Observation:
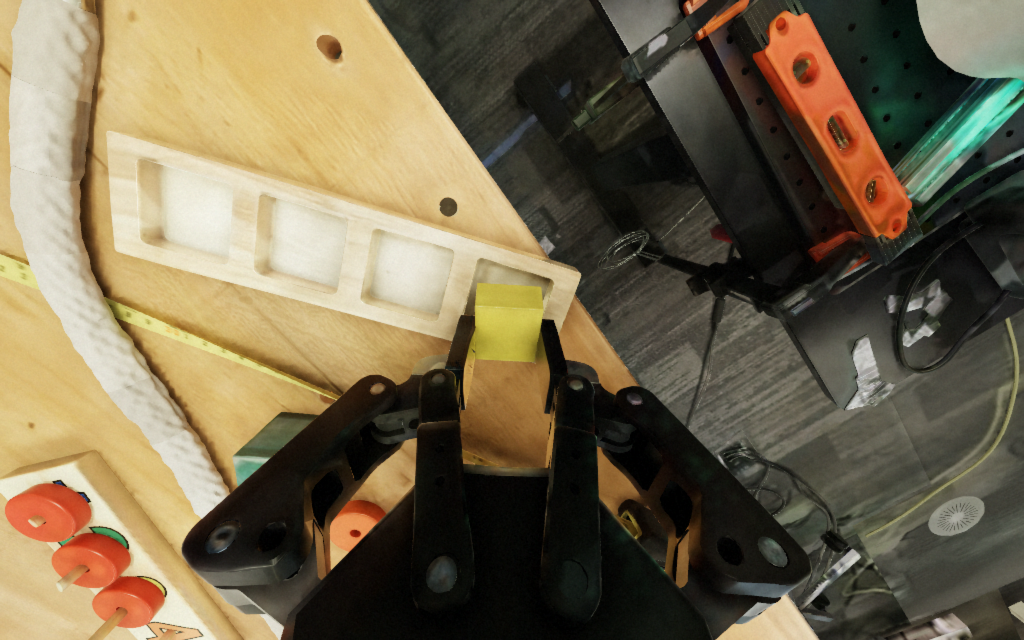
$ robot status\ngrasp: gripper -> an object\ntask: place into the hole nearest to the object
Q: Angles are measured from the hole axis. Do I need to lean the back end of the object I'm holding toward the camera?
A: Yes.
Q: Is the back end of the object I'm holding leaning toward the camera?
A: No.
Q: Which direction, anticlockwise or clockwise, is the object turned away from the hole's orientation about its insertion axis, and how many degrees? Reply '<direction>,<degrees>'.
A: anticlockwise,13
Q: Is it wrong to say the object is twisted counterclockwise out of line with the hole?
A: No
